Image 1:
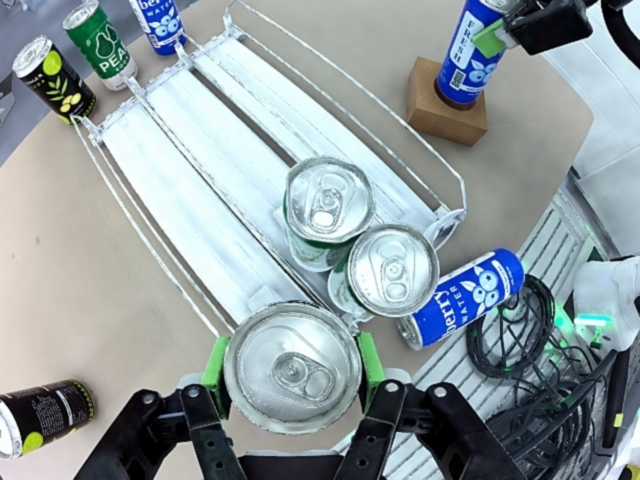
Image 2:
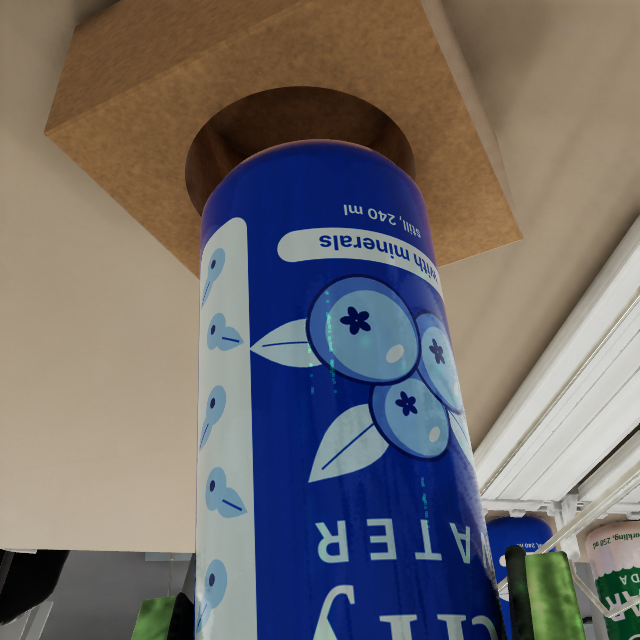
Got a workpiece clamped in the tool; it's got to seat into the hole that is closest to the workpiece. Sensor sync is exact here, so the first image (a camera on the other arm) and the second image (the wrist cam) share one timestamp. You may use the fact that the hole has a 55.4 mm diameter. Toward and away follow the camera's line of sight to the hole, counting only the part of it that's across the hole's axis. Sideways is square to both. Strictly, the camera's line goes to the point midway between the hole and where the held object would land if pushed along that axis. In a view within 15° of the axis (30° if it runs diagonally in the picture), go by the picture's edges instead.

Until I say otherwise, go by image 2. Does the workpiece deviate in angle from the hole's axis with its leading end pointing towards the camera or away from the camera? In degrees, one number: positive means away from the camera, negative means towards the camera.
-5
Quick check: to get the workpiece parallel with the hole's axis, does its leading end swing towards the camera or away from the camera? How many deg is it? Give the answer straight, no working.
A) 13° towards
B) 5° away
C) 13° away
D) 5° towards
B
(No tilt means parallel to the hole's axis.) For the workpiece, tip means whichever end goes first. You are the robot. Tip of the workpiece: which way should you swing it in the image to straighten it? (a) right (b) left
a
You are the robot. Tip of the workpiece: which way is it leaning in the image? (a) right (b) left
b
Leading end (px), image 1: (457, 88)
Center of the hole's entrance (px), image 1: (455, 91)
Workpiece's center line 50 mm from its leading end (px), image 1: (471, 58)
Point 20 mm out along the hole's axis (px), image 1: (462, 81)
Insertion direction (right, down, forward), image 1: [-0.06, 0.21, 0.98]
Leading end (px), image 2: (312, 208)
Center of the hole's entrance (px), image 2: (300, 183)
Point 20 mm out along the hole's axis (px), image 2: (302, 245)
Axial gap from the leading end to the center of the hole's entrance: 0.8 cm
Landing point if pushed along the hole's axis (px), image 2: (311, 183)
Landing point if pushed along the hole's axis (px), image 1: (454, 92)
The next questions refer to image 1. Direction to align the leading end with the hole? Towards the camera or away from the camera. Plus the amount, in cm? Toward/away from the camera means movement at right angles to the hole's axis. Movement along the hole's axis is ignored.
Away, 0.3 cm
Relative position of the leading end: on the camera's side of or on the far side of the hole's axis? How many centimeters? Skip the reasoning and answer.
Camera's side, 0.3 cm
